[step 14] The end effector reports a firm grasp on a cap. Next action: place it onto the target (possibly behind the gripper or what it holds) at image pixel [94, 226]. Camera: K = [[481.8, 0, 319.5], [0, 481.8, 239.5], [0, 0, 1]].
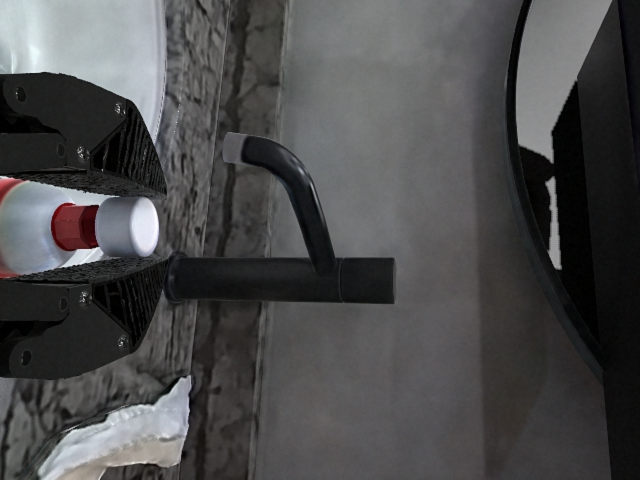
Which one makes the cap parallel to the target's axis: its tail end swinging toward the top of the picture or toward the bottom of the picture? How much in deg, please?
0.9° up

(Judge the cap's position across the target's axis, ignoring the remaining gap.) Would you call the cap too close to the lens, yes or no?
Yes

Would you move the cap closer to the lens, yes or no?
No

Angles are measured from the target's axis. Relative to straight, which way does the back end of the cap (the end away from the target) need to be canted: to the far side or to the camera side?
Camera side

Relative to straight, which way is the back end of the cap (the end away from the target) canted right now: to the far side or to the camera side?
Far side

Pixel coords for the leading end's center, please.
(110, 227)

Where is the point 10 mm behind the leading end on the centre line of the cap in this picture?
(135, 227)

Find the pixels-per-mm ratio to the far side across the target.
1.8

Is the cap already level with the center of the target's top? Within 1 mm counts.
No

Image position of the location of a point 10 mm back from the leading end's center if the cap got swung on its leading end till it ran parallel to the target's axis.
(133, 226)

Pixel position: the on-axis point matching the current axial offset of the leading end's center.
(116, 226)

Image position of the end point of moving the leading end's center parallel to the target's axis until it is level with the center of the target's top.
(88, 227)

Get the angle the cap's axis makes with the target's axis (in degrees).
8.9
